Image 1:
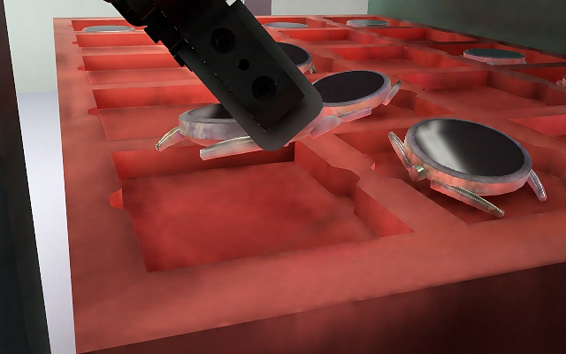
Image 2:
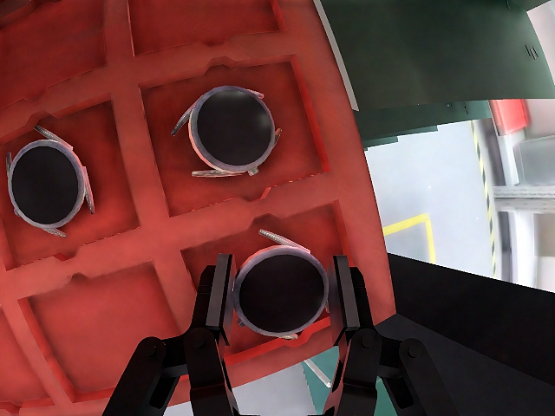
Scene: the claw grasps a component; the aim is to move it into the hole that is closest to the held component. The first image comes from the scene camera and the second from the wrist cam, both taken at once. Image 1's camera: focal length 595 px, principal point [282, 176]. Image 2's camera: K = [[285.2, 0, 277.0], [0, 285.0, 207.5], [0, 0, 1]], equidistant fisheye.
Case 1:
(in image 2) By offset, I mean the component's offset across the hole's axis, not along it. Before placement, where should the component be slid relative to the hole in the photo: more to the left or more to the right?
It should be slid more to the right.
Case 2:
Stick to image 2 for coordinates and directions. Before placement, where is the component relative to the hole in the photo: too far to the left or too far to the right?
It's too far to the left.
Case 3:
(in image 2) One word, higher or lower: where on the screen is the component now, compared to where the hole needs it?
higher
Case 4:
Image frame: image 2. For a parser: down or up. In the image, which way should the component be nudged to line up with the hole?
down
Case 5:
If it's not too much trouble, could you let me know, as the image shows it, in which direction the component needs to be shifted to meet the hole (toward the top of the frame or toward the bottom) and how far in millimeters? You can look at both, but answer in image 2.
Toward the bottom of the frame, 4.1 mm
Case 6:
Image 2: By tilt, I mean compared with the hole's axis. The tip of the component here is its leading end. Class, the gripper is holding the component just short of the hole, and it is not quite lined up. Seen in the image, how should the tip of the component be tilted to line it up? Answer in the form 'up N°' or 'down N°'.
down 5°
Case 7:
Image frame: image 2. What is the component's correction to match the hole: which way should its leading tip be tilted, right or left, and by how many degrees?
Left, 6 degrees
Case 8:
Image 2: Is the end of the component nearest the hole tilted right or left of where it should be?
right
